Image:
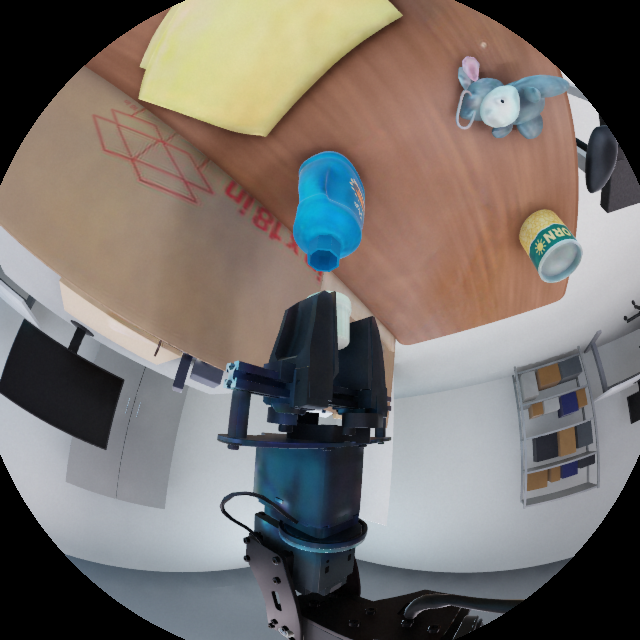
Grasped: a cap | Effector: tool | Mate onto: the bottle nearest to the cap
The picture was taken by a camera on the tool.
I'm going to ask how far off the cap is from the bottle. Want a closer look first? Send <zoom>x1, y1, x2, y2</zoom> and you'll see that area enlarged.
<zoom>290, 220, 410, 340</zoom>
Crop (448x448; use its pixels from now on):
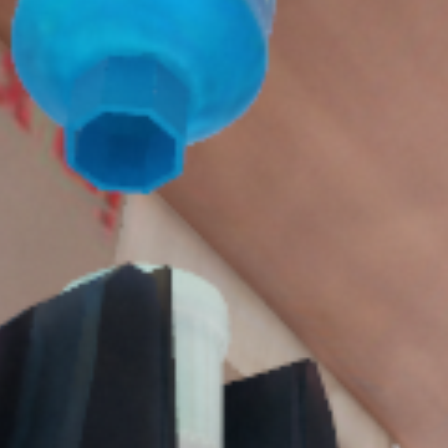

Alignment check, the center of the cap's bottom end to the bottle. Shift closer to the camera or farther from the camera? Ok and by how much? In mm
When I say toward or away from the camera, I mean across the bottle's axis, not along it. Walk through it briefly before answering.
Leading end at (138, 313), bottle at (124, 151)
Gap along the axis ≈ 28.9 mm
Pushed straight on, it lands at (153, 172)
Its miss has a component of 17.9 px farther from the camera
Scale that way ≈ 4.35 px/mm
Offset = 17.9 / 4.35 = 4.1 mm
Final answer: Closer, 4.1 mm

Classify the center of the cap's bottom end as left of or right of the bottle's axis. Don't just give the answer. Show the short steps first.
Leading end at (138, 313), bottle at (124, 151)
Gap along the axis ≈ 28.9 mm
Pushed straight on, it lands at (153, 172)
Its miss has a component of 30.8 px right
Scale that way ≈ 6.16 px/mm
Offset = 30.8 / 6.16 = 5.0 mm
Final answer: Right

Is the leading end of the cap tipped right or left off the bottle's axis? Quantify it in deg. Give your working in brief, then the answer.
Leading end at (138, 313)
10 mm back along its center line: (141, 374)
If it were straight, that would be at (131, 372)
The difference has a component of 9.3 px right
At about 7.21 px/mm, that's 9.3 / 7.21 = 1.3 mm
Its tail end leans asin(1.3 / 10) = 7° that way, so its leading end points left
Final answer: Left, 7°

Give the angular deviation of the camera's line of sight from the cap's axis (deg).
57°

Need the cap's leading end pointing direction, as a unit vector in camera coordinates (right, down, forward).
[-0.02, -0.87, 0.49]
